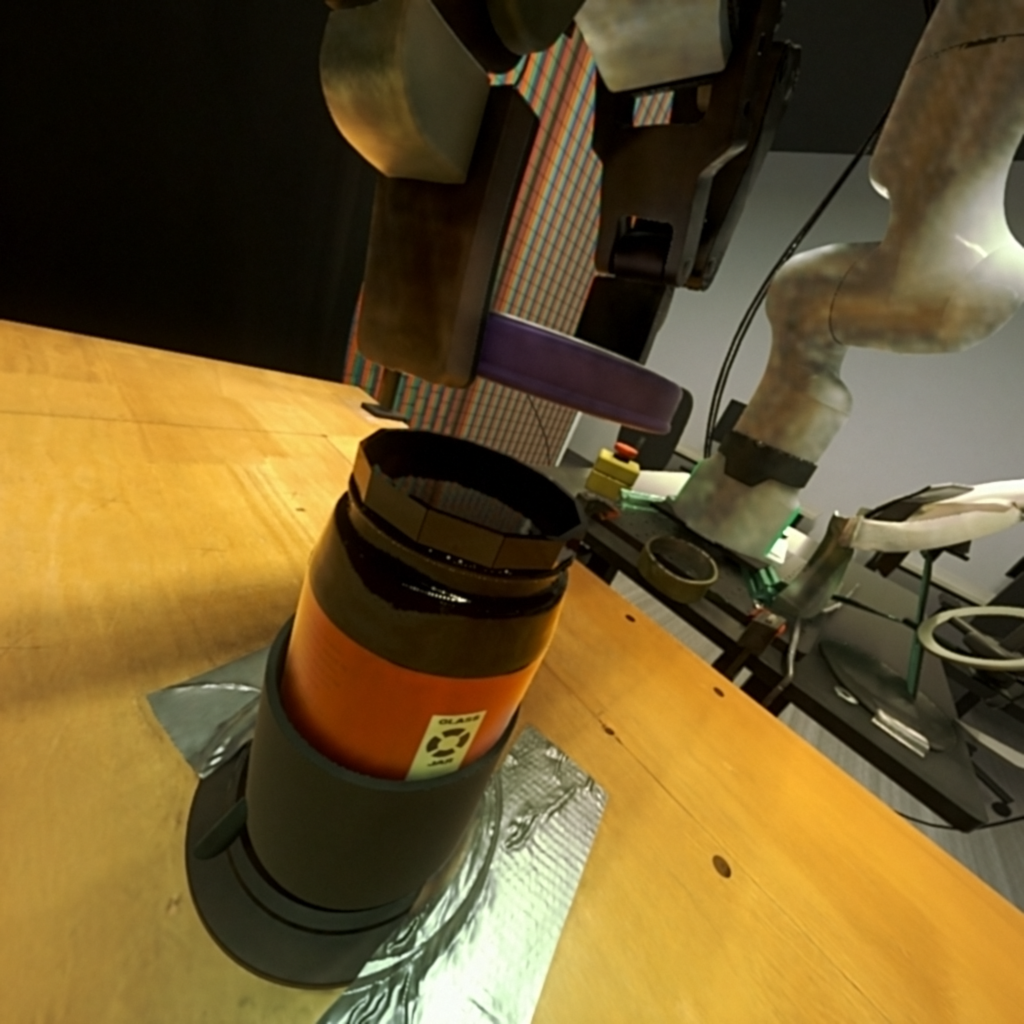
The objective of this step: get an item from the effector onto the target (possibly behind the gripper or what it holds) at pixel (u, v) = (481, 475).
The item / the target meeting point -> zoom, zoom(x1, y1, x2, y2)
zoom(260, 230, 720, 690)
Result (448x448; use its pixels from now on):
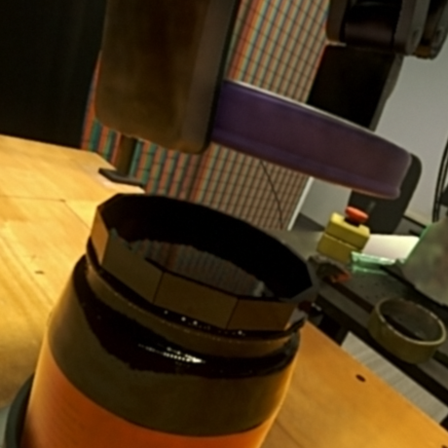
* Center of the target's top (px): [215, 238]
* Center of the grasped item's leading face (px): [260, 149]
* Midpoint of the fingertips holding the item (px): [247, 187]
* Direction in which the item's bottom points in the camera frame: [-0.31, 0.89, 0.34]
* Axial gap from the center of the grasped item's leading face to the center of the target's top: 25.5 mm
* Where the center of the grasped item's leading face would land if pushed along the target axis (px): [224, 243]
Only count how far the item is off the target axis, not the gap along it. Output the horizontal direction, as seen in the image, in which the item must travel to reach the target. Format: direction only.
left
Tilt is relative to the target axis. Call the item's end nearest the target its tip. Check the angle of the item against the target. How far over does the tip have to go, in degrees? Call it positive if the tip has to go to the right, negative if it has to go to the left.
-3°
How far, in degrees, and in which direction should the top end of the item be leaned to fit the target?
3° to the right
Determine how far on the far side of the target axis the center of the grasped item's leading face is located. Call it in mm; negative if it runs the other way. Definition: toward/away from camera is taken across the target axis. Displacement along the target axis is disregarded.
-0.5
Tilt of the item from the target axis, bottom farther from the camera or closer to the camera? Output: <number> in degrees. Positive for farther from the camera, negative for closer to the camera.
-2
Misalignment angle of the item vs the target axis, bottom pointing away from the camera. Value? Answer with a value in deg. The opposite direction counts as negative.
-2
